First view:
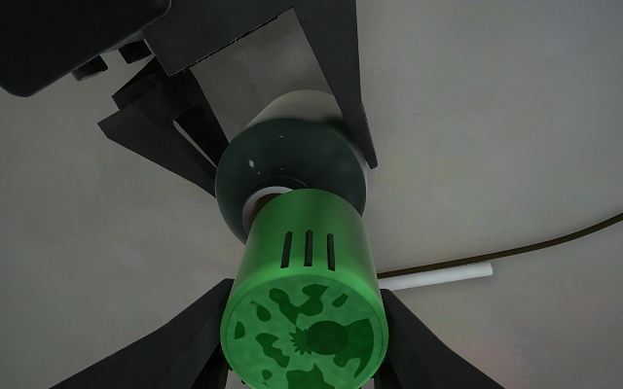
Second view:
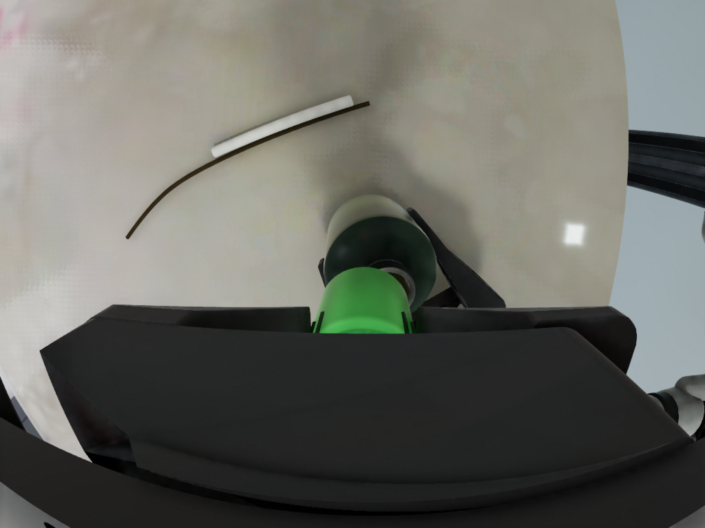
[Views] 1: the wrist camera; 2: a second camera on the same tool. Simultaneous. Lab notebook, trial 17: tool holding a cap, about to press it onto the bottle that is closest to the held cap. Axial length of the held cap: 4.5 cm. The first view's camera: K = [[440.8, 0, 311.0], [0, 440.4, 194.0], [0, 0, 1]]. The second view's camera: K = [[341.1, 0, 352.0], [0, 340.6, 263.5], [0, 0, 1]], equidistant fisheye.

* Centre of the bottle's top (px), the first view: (278, 222)
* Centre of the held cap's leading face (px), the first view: (308, 243)
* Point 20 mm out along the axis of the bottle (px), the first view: (266, 250)
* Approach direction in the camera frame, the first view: [0.10, -0.37, 0.93]
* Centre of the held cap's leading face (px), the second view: (364, 307)
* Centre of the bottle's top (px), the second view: (388, 294)
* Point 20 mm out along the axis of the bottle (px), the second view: (394, 315)
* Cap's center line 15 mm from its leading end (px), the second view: (363, 326)
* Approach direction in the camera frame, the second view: [-0.04, -0.35, 0.94]
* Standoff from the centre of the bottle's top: 12 mm
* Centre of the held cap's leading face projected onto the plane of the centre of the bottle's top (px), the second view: (362, 295)
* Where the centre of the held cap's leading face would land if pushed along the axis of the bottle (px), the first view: (312, 225)
